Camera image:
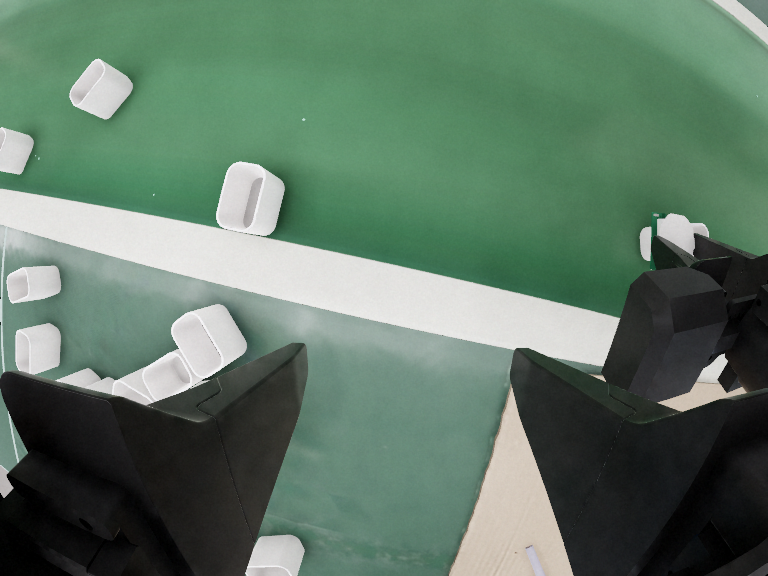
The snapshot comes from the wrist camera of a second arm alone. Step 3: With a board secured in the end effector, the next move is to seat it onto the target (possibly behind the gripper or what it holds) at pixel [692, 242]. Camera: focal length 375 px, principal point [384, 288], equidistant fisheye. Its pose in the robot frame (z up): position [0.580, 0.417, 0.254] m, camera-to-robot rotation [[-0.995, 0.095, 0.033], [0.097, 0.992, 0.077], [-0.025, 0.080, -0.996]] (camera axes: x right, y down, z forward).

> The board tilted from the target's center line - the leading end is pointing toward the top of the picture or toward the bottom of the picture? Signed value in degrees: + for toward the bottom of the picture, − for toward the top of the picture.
-1

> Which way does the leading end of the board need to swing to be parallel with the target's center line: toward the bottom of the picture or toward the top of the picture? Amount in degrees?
Down, 1°

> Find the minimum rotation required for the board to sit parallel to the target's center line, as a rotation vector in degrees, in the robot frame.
[1, 1, 0]

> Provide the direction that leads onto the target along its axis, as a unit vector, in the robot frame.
[0.00, 0.00, -1.00]

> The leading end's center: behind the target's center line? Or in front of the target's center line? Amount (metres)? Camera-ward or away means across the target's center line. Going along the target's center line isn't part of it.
In front, 0.0285 m

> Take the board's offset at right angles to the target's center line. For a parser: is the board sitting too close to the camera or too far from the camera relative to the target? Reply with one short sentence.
It is too close to the camera.

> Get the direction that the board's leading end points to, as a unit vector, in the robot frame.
[0.01, -0.01, -1.00]

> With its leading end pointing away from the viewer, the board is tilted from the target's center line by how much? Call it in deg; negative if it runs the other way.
-1
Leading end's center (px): [669, 242]
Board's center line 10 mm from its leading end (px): [678, 242]
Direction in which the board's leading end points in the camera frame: [0.01, -0.09, 1.00]
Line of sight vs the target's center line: 46°
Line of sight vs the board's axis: 43°
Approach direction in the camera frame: [0.03, -0.08, 1.00]
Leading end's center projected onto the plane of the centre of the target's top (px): [665, 242]
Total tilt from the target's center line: 1°
